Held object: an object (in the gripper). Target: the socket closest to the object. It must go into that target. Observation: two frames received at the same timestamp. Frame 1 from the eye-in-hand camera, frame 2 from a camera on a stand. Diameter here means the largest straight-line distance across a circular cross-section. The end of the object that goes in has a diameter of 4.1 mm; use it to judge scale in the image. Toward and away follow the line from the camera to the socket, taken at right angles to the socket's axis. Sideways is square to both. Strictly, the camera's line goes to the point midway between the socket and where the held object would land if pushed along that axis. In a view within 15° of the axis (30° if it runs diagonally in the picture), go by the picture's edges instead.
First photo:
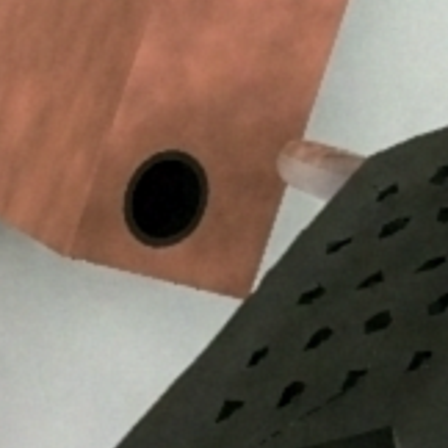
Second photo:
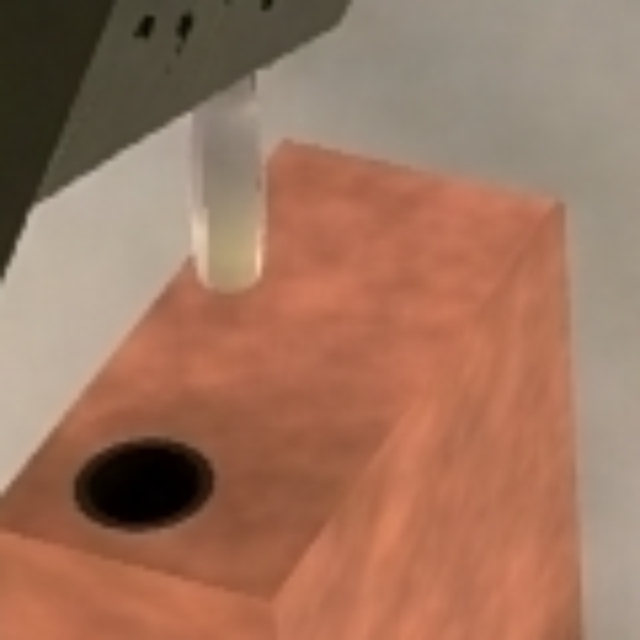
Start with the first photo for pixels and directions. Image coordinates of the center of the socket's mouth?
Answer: (166, 199)
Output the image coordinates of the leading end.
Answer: (290, 160)
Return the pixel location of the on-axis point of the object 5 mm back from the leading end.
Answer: (332, 172)
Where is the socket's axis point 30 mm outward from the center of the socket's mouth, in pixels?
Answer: (398, 316)
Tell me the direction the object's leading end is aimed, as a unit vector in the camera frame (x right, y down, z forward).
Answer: [-0.58, -0.06, 0.81]
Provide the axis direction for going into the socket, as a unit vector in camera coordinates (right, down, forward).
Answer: [-0.54, -0.12, 0.84]
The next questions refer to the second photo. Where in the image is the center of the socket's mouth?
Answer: (144, 484)
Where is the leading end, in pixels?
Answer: (229, 282)
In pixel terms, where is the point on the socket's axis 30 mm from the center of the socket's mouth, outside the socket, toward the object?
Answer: (95, 18)
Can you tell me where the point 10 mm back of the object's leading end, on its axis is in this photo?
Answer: (227, 121)
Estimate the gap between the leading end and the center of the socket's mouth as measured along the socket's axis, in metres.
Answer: 0.010 m
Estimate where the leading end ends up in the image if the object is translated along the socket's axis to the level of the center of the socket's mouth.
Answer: (242, 428)
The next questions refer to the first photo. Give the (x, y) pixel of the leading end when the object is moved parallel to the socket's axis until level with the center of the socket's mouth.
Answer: (221, 130)
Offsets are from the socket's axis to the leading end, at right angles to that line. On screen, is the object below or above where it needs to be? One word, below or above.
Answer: above
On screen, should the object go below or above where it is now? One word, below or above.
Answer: below
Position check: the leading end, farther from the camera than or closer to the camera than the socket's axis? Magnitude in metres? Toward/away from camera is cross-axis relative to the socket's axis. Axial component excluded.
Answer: Farther, 0.002 m
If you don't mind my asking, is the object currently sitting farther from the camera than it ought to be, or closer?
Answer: farther
